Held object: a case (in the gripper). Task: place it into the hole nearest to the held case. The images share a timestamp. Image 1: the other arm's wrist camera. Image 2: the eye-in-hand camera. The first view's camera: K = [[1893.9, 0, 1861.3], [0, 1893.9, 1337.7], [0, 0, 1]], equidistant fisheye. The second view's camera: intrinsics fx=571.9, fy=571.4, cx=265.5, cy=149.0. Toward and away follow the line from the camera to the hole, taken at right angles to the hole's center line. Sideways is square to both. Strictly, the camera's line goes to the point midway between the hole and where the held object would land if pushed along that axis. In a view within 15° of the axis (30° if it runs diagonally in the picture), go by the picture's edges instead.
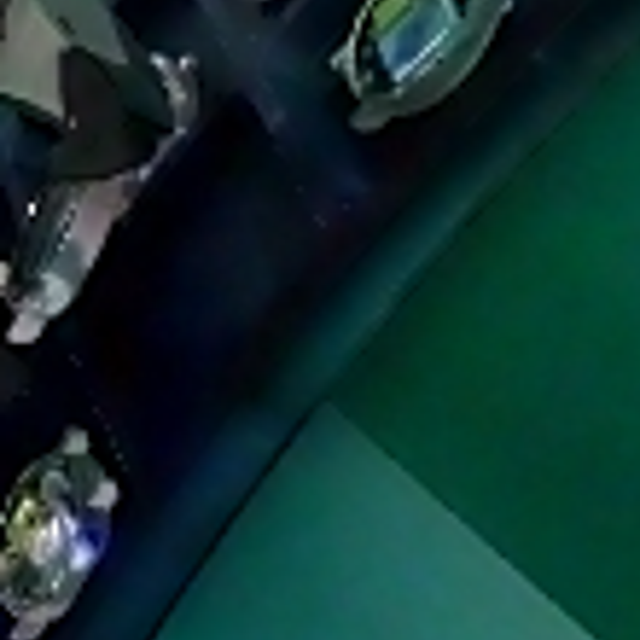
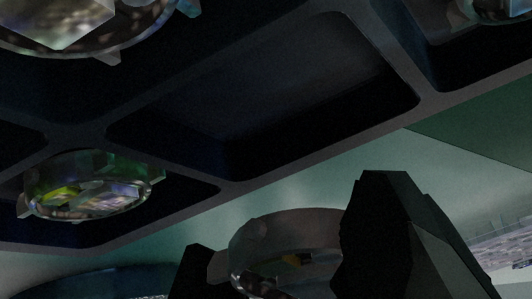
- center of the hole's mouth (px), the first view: [190, 272]
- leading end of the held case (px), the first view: [86, 233]
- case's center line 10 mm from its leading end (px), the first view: [47, 218]
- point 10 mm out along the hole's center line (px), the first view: [159, 260]
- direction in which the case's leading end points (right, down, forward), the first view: [0.22, -0.04, 0.97]
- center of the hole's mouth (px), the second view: [275, 117]
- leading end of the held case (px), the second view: [309, 239]
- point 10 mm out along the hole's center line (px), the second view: [285, 153]
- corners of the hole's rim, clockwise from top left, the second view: [93, 134], [336, 3], [424, 103], [240, 183]
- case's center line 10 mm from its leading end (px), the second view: [311, 282]
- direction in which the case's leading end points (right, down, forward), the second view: [-0.01, -0.84, 0.55]
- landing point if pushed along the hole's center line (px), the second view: [275, 117]
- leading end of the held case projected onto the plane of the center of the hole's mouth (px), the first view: [190, 271]
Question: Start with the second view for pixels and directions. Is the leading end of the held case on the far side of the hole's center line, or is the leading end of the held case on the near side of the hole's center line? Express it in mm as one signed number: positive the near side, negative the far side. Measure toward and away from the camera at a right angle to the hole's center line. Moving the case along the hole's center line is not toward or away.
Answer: 0
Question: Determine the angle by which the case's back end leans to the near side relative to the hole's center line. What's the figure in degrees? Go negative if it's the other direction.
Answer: 12.2
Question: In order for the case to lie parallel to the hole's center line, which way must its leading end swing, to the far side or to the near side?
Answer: near side
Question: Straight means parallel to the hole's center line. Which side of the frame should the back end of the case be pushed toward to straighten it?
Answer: Right
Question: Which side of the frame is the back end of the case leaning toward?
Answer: Left
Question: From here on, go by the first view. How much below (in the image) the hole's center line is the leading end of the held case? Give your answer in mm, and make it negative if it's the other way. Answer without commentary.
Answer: 0
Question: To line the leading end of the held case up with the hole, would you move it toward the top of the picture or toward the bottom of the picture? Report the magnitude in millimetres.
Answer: 0 mm
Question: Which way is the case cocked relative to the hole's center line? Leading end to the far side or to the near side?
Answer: near side
